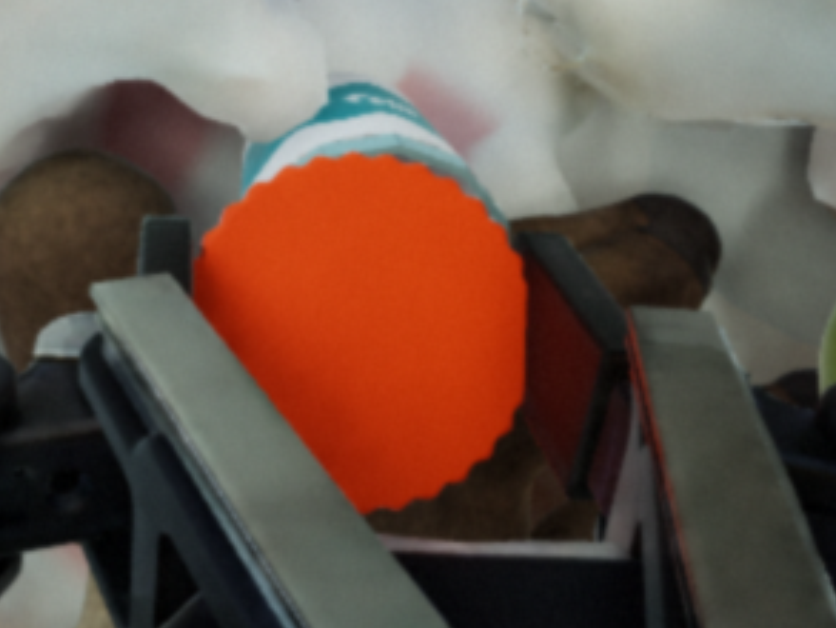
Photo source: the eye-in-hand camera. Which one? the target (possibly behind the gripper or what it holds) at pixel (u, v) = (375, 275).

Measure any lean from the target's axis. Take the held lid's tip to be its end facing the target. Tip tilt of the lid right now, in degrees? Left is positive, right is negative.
+10°

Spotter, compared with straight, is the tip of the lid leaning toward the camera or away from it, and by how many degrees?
Away from the camera, 26°

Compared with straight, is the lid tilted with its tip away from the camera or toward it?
It's tilted with its tip away from the camera.

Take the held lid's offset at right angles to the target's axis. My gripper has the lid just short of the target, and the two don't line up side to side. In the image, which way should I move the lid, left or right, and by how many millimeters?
Right, 6 mm

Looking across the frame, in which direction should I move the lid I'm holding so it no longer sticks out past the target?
To the right.

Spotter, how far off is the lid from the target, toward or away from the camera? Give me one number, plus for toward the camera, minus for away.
+4 mm

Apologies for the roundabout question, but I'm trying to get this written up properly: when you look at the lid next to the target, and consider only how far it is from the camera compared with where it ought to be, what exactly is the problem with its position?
It's too close to the camera

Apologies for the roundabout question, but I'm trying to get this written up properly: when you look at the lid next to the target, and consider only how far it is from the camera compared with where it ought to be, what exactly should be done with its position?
Move it farther from the camera
